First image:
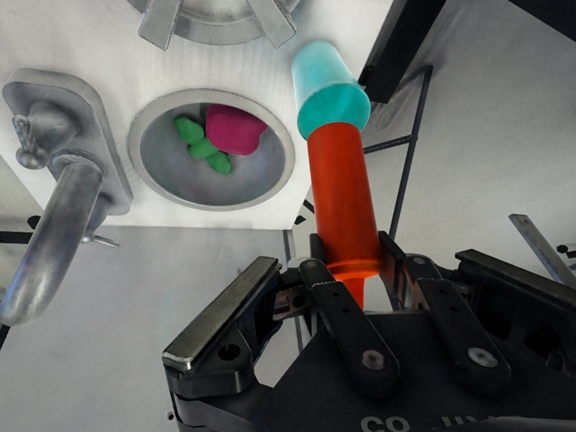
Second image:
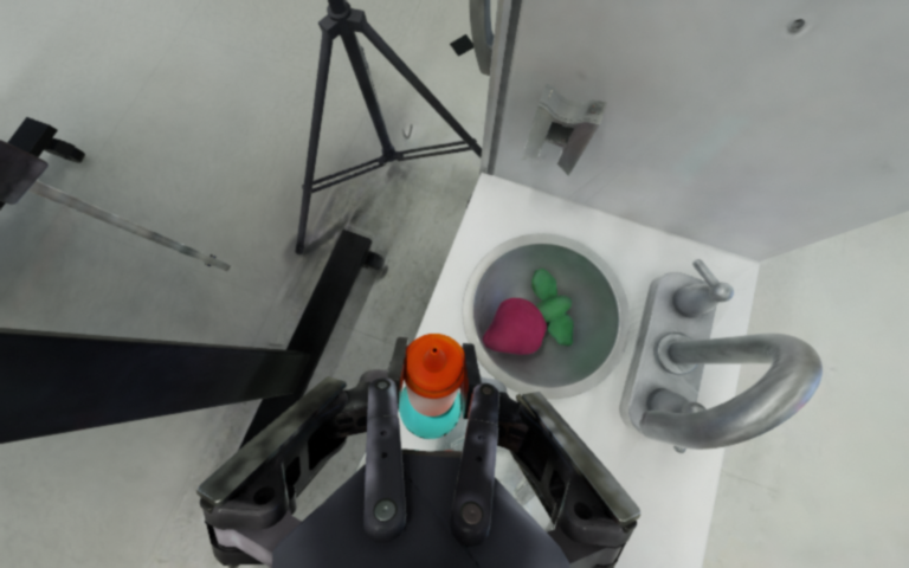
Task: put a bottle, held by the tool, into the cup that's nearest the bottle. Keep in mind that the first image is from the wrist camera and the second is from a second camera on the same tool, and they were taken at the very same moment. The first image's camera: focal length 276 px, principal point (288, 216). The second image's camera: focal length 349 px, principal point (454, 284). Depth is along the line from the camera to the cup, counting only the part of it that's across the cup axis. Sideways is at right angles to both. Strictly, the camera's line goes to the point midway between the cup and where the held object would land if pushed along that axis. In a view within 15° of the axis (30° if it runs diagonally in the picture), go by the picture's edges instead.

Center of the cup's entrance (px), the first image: (333, 118)
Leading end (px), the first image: (333, 138)
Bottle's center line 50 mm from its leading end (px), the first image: (342, 207)
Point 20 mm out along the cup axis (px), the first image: (340, 138)
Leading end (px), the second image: (432, 391)
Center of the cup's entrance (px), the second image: (430, 405)
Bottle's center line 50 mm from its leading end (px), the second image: (433, 377)
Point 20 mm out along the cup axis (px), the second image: (427, 408)
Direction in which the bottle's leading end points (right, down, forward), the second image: [-0.07, 0.45, 0.89]
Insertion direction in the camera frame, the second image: [0.01, 0.23, 0.97]
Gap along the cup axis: 6.8 mm
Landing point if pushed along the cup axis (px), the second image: (432, 391)
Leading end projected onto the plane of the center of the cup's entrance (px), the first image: (331, 132)
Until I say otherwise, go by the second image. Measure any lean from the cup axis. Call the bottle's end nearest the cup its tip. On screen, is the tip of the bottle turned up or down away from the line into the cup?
down
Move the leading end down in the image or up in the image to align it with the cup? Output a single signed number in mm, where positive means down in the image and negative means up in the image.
+10.4
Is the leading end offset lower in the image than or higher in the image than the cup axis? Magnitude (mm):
Higher, 10.4 mm
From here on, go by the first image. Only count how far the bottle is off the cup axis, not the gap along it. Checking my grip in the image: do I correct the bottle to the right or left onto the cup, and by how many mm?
Right, 4.4 mm
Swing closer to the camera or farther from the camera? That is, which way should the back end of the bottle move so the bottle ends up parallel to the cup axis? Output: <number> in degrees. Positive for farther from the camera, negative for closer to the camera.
-11.8
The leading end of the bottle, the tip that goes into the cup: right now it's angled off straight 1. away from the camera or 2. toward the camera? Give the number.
2
